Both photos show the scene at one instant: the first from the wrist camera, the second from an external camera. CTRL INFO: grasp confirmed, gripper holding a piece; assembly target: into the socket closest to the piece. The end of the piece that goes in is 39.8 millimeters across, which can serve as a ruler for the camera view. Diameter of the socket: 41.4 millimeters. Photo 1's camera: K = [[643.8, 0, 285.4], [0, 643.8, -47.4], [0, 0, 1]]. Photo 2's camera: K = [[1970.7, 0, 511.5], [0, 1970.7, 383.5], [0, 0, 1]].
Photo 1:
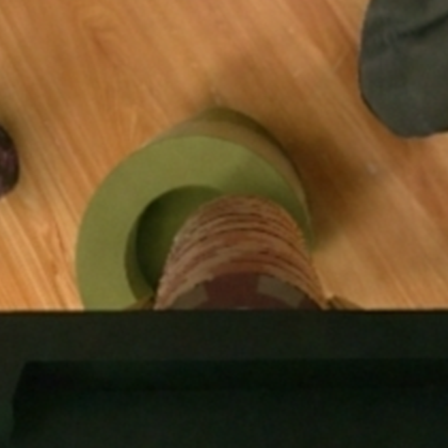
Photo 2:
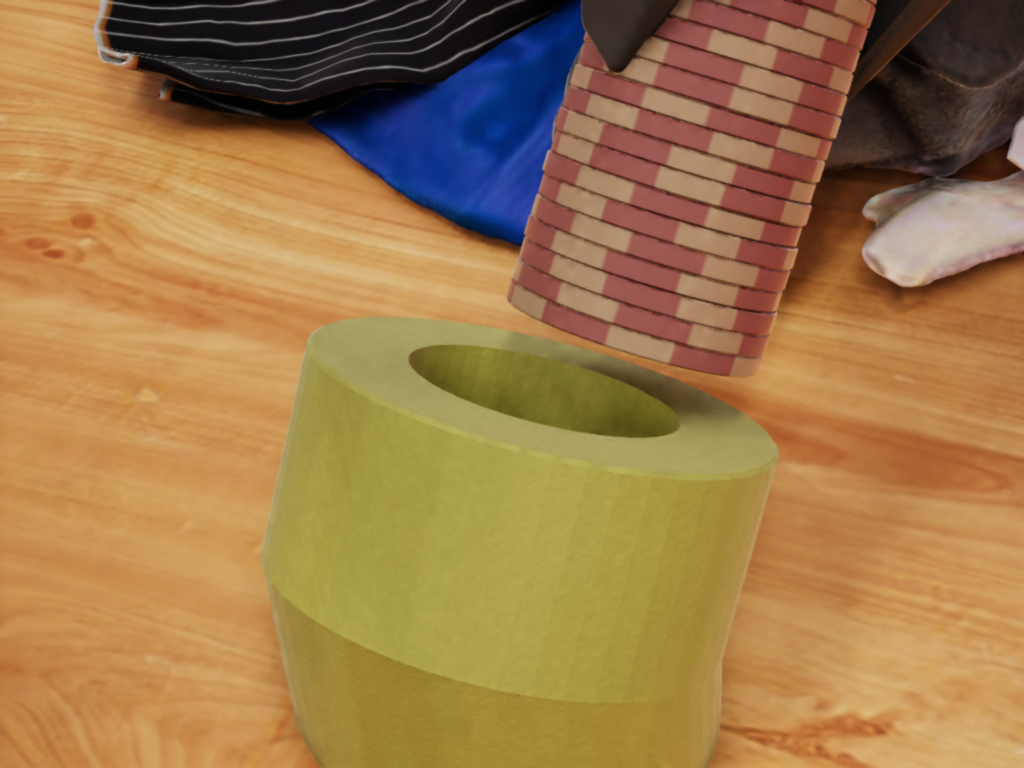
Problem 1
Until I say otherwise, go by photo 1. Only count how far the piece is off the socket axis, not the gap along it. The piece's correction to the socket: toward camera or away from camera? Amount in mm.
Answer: Away from camera, 5 mm.
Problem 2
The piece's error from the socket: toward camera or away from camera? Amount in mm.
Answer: Toward camera, 5 mm.
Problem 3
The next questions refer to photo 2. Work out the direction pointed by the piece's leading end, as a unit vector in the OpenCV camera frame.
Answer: [-0.28, 0.94, 0.17]
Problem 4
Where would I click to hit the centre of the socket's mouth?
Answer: [544, 389]
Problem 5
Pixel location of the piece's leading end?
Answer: [631, 335]
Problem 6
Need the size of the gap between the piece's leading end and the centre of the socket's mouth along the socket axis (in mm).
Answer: 9 mm
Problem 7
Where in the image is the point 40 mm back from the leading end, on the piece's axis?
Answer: [710, 77]
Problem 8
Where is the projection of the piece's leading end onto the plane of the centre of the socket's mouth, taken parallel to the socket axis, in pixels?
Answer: [616, 392]
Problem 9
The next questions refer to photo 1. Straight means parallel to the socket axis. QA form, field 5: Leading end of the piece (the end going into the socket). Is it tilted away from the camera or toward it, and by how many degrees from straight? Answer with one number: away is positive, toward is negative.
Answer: 2°
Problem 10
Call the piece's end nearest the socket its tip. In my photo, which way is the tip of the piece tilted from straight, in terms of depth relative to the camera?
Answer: Away from the camera
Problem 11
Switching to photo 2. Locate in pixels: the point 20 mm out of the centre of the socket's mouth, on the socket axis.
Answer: [577, 258]
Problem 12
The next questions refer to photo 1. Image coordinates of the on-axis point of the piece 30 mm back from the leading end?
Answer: [239, 308]
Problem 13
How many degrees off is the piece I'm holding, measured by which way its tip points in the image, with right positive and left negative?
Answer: -4°
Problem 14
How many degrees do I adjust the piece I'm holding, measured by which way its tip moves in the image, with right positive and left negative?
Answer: 4°
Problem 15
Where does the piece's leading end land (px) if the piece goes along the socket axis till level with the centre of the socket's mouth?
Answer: [241, 255]
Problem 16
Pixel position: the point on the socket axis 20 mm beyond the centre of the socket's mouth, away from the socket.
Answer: [182, 282]
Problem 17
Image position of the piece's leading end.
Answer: [238, 266]
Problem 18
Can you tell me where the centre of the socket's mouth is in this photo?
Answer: [193, 256]
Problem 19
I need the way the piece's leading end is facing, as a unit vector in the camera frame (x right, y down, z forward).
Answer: [-0.08, 0.15, 0.99]
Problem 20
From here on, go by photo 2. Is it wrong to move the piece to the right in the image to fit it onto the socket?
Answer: Yes
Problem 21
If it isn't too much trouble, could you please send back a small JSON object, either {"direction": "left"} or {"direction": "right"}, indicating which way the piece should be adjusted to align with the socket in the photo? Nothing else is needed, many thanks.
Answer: {"direction": "left"}
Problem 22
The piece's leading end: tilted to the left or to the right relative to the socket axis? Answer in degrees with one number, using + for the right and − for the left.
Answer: -3
